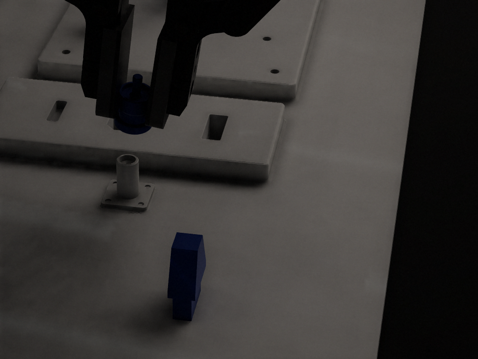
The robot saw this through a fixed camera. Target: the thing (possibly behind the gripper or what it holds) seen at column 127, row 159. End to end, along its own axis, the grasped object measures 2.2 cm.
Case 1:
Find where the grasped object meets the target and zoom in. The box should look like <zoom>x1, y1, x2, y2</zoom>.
<zoom>50, 30, 190, 170</zoom>
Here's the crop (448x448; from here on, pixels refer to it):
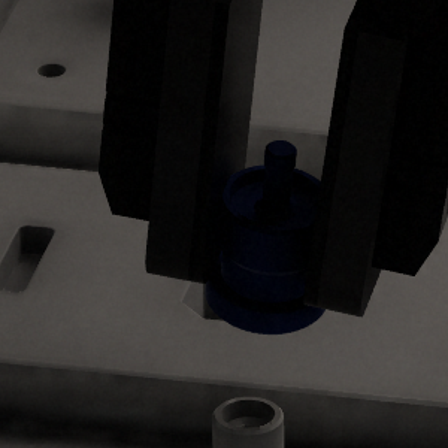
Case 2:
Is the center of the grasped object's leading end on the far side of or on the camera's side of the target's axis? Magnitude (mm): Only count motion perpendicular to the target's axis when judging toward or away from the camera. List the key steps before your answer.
Lower end at [266, 298], target at [247, 413]
Gap along the axis ≈ 13.8 mm
Pushed straight on, it lands at [267, 401]
Its miss has a component of 12.3 px away from the camera
Scale that way ≈ 4.44 px/mm
Offset = 12.3 / 4.44 = 2.8 mm
Final answer: 2.8 mm to the far side
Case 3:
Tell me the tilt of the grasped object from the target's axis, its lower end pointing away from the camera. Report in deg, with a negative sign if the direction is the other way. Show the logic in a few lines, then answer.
Lower end at [266, 298]
20 mm back along its center line: [280, 159]
If it were straight, that would be at [263, 145]
The difference has a component of 12.4 px towards the camera
At about 4.2 px/mm, that's 12.4 / 4.2 = 3.0 mm
Its rear end leans asin(3.0 / 20) = 9° that way, so its lower end points away from the camera
Final answer: 9
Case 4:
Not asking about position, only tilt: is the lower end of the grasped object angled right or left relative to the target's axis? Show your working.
Lower end at [266, 298]
20 mm back along its center line: [280, 159]
If it were straight, that would be at [263, 145]
The difference has a component of 15.9 px right
At about 8.87 px/mm, that's 15.9 / 8.87 = 1.8 mm
Its rear end leans asin(1.8 / 20) = 5° that way, so its lower end points left
Final answer: Left
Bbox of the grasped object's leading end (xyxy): [204, 260, 327, 337]
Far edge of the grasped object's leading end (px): [266, 260]
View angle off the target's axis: 59°
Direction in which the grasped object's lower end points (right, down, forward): [-0.12, 0.76, 0.64]
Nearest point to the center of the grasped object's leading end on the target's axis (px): [246, 310]
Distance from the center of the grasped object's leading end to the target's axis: 3.6 mm
